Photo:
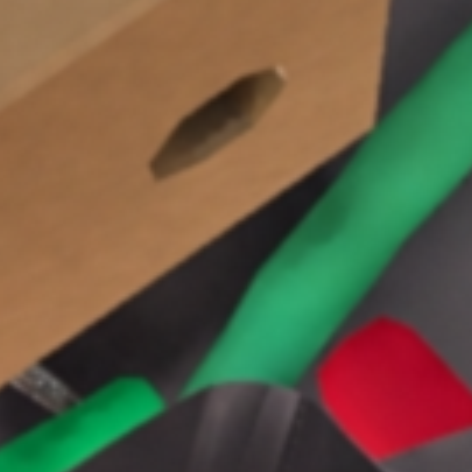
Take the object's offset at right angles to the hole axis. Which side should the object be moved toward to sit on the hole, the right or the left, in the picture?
right

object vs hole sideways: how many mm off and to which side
1.6 mm, left

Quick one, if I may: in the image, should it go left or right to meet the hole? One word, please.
right

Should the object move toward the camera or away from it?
away
